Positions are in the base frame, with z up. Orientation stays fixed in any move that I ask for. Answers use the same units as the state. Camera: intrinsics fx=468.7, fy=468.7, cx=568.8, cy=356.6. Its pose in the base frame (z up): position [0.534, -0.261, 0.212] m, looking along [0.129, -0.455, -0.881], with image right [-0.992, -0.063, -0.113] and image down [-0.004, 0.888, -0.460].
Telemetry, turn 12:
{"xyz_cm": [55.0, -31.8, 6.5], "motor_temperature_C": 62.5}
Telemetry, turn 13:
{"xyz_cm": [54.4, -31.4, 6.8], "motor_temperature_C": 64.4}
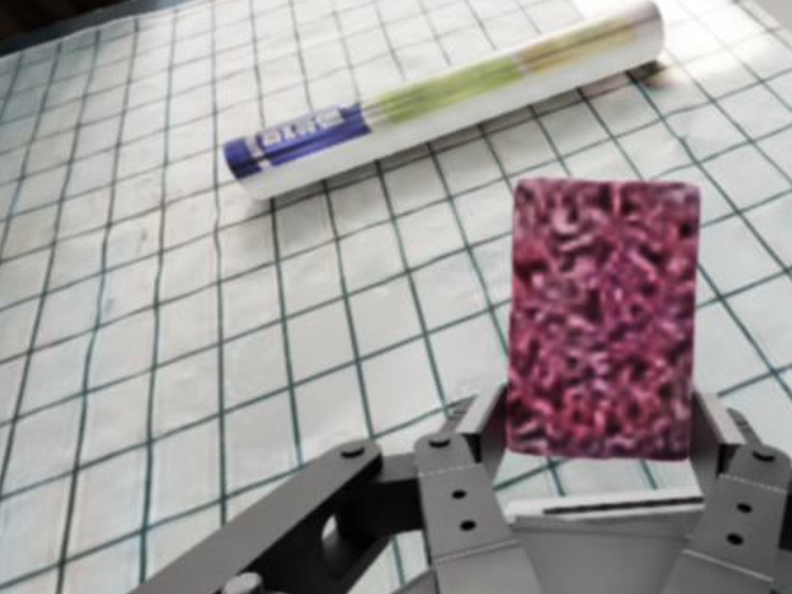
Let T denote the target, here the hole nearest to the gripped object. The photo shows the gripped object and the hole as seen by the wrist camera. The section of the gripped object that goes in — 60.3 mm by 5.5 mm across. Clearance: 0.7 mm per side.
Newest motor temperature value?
64.4 C
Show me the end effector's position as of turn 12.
[55.0, -31.8, 6.5]
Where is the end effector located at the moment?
[54.4, -31.4, 6.8]
